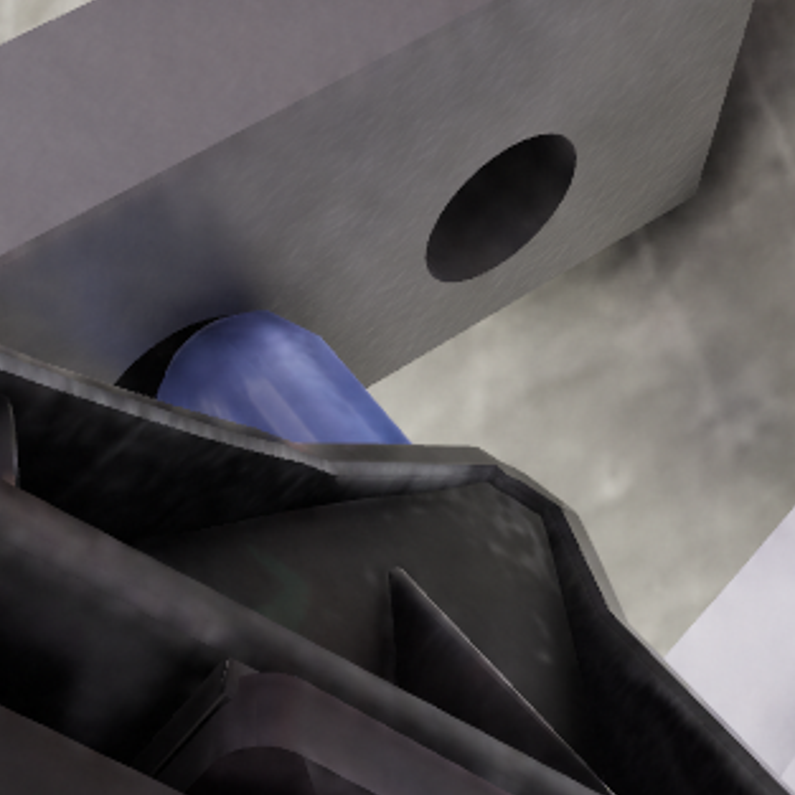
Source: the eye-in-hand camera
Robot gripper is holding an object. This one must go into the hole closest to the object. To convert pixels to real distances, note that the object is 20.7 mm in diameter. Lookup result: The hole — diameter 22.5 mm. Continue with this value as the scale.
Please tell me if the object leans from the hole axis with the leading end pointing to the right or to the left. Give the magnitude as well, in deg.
Left, 1.0°

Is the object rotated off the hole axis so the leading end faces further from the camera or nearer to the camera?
Nearer

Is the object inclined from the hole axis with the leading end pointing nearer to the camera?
Yes

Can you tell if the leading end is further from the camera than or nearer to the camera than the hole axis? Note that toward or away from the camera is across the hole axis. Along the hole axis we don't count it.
Nearer
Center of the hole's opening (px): [182, 391]
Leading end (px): [206, 351]
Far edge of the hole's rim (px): [212, 428]
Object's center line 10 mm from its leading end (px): [261, 417]
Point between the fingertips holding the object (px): [363, 546]
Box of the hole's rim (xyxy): [93, 315, 266, 463]
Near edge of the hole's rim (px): [147, 350]
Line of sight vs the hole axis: 60.5°
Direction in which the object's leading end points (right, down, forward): [-0.62, -0.74, 0.28]

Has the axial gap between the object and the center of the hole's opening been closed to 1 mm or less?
Yes
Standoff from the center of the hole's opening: 0.06 cm
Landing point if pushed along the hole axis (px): [203, 347]
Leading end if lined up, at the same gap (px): [184, 395]
